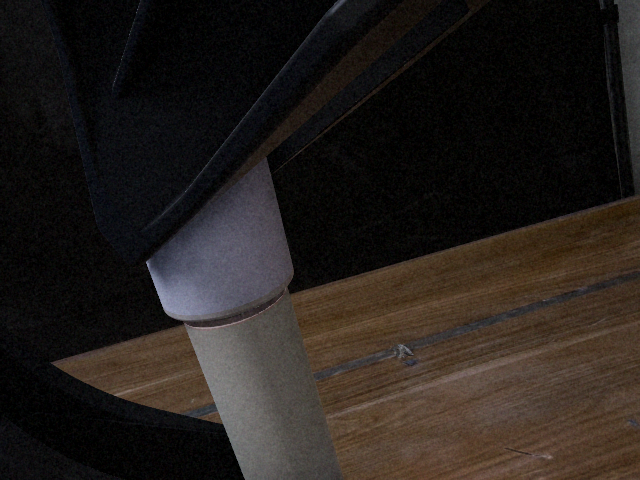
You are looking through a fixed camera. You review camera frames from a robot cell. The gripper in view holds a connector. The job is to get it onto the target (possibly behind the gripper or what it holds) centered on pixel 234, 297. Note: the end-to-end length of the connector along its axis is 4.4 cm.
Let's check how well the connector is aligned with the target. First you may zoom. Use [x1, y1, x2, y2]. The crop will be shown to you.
[140, 210, 340, 410]
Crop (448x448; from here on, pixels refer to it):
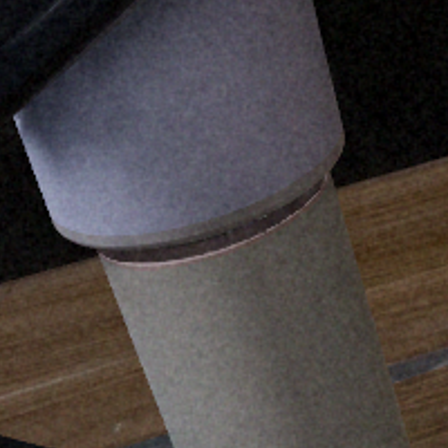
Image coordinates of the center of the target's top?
(212, 197)
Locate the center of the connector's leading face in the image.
(202, 174)
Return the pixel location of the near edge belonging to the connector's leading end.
(223, 236)
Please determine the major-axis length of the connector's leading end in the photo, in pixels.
302
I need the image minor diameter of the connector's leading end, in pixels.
115
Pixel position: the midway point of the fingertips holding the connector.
(59, 18)
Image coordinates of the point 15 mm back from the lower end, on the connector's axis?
(166, 53)
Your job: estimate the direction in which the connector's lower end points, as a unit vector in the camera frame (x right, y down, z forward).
[0.20, 0.92, 0.33]
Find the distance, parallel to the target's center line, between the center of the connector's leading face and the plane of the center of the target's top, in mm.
1.6 mm
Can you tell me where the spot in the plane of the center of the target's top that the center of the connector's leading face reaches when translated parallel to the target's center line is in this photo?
(207, 186)
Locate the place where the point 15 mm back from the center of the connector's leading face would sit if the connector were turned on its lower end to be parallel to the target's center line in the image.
(161, 53)
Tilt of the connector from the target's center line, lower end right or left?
left
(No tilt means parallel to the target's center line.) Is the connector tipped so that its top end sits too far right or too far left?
right
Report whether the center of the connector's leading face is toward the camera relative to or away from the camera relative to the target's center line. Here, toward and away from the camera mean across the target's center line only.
away
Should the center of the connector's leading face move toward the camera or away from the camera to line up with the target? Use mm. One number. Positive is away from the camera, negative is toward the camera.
-3.4
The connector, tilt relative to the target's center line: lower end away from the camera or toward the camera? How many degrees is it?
1 degree away
